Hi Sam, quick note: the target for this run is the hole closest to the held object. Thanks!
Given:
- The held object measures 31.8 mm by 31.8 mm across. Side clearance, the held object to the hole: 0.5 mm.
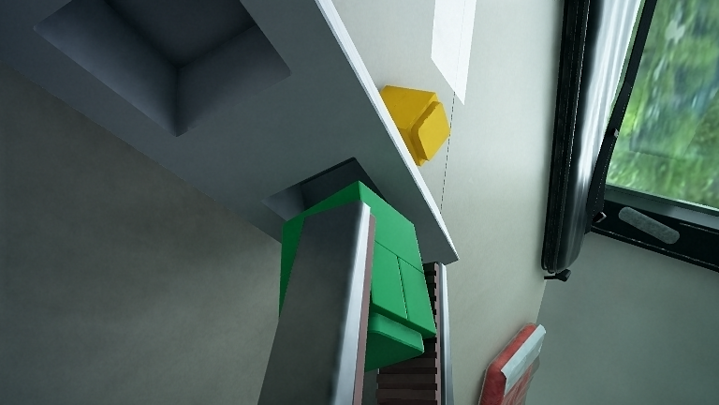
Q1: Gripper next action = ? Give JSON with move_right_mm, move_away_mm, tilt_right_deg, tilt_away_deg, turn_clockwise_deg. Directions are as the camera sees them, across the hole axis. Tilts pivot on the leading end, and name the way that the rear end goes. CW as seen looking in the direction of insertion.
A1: {"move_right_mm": -4.7, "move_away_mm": -4.1, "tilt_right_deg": 8, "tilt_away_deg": 5, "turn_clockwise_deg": 13}
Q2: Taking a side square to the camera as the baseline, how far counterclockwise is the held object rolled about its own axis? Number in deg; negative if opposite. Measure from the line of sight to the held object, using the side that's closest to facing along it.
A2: +35
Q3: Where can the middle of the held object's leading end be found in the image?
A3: (349, 224)
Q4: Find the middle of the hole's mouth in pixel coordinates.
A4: (329, 203)
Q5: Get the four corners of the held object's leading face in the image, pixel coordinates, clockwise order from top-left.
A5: (281, 224), (358, 179), (414, 224), (343, 259)
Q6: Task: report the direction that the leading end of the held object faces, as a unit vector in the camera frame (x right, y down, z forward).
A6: [-0.09, -0.78, 0.62]
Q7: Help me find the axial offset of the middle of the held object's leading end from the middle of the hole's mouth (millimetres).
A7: 7.6 mm
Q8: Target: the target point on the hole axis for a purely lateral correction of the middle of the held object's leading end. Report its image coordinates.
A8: (334, 221)
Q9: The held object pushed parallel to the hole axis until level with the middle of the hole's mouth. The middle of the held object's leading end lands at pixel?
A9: (344, 206)
